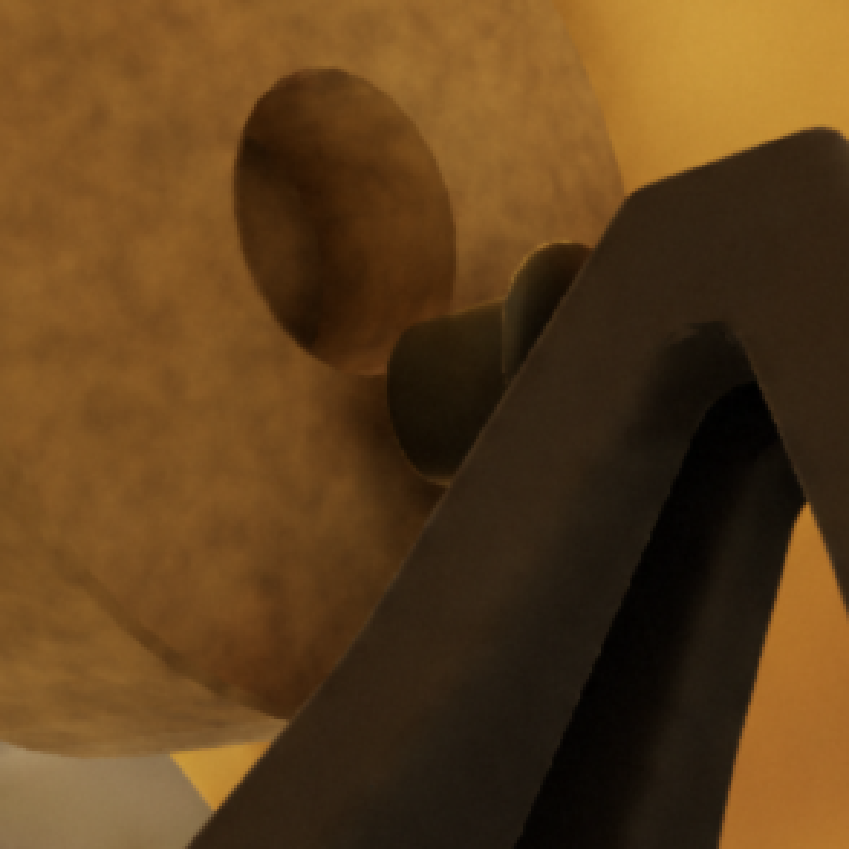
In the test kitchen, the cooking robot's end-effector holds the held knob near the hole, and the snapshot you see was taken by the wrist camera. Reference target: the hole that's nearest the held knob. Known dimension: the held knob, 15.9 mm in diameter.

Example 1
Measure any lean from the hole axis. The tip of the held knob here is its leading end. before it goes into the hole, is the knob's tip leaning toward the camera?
yes

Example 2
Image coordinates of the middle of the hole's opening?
(351, 219)

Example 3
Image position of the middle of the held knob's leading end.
(433, 404)

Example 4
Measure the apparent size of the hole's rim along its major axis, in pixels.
316

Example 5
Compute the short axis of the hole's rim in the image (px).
214

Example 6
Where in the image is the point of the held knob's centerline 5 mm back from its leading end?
(499, 389)

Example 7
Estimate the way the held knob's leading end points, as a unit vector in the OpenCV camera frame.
[-0.87, 0.24, 0.44]

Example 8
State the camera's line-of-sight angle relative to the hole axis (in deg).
48

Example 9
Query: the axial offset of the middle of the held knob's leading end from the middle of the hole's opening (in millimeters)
3.4

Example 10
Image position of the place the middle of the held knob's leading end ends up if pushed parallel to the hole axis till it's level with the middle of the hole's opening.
(392, 413)

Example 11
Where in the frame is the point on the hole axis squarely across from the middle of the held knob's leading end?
(391, 208)

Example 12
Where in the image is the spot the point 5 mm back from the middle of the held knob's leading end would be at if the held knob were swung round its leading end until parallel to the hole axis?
(494, 390)

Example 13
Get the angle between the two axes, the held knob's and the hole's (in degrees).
6
